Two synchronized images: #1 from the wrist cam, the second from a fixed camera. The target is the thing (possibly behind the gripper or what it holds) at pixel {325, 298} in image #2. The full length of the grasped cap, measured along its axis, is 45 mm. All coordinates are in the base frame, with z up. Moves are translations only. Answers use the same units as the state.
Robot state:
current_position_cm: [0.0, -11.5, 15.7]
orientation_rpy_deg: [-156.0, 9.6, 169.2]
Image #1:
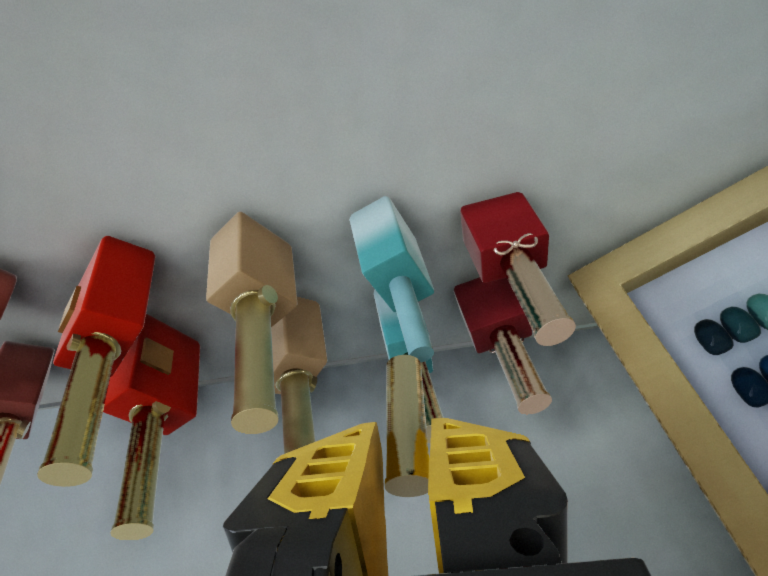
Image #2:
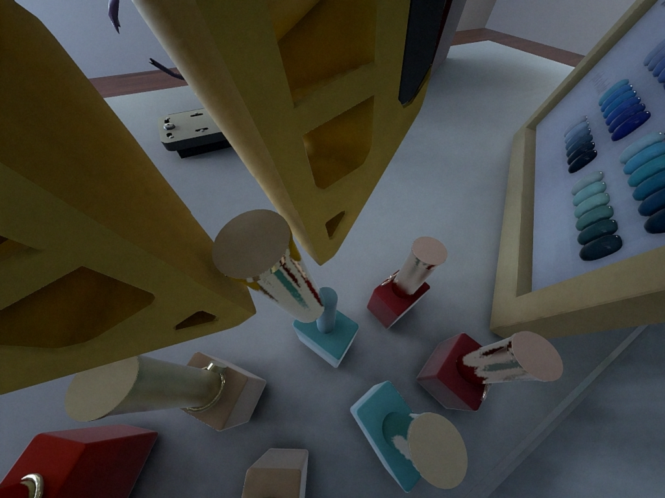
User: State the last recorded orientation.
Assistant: [-156.0, 9.6, 169.2]
